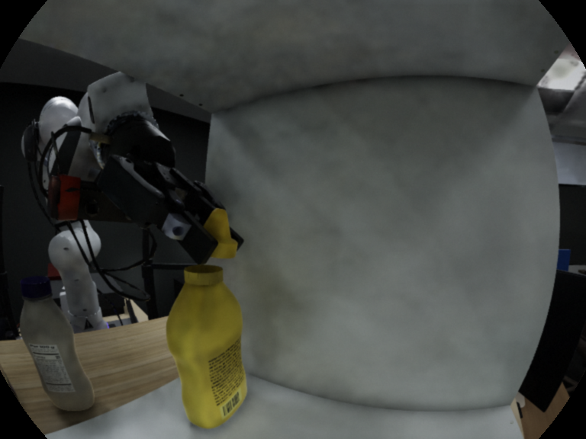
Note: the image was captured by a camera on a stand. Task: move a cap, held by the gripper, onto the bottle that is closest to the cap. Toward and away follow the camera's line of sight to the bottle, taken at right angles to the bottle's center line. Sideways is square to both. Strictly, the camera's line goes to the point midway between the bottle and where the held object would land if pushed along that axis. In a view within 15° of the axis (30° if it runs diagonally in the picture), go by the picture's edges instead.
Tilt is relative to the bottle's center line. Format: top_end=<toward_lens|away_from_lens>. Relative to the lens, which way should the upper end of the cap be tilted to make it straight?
top_end=away_from_lens
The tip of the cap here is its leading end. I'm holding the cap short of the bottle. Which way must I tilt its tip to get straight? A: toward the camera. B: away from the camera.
A
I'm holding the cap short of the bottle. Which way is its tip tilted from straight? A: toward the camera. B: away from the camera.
B
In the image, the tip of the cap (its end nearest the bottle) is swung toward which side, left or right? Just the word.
left
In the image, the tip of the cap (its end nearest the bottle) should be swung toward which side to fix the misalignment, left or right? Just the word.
right
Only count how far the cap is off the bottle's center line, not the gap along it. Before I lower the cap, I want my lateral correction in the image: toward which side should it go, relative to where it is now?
The left.
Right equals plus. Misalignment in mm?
7.9 mm
